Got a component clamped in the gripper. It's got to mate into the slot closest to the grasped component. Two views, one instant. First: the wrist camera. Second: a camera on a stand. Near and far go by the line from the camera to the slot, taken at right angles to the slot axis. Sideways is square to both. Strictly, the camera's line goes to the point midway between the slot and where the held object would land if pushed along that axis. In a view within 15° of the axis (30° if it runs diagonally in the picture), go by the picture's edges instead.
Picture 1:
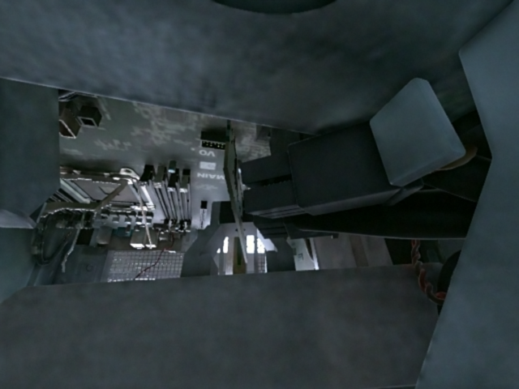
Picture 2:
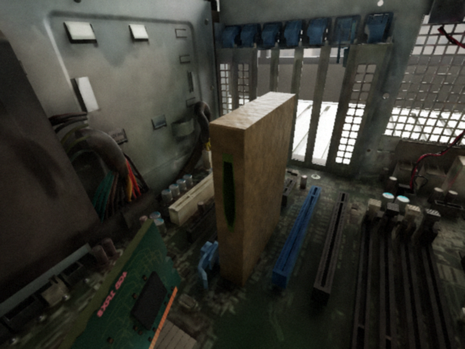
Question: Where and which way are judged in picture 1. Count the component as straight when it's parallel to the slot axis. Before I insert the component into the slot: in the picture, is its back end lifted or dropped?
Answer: Lifted
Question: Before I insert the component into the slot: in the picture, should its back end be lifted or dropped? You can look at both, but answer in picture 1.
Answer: Dropped
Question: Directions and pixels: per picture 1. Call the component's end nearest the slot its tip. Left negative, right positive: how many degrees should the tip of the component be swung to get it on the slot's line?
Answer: -16°
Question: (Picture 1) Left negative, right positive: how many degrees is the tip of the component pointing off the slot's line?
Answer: 16°
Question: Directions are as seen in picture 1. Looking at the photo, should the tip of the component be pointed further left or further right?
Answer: It should be pointed further left.
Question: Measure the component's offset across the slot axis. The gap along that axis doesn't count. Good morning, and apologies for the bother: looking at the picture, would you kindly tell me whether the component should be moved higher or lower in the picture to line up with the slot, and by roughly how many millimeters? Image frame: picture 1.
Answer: Higher, by 2.8 mm
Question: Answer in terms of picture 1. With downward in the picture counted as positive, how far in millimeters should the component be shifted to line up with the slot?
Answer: -2.8 mm
